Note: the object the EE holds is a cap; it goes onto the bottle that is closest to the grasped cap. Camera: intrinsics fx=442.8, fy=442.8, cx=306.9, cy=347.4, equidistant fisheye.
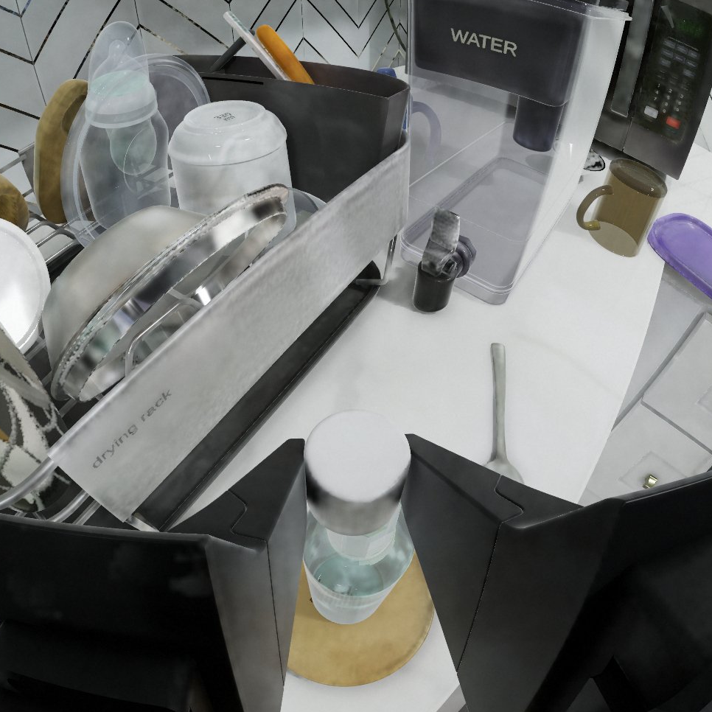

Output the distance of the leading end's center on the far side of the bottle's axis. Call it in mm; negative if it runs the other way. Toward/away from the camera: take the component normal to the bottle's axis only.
2.3
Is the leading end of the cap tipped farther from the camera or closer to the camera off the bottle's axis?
closer
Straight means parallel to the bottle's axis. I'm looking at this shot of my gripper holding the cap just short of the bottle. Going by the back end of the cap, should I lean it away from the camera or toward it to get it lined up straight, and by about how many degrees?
Toward the camera, 3°
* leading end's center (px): [353, 493]
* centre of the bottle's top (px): [366, 508]
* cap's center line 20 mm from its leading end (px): [357, 453]
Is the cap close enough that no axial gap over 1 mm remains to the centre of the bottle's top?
no
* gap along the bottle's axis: 3.5 mm
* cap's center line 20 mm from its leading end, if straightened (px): [357, 458]
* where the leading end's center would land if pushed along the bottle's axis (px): [352, 498]
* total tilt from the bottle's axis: 3°
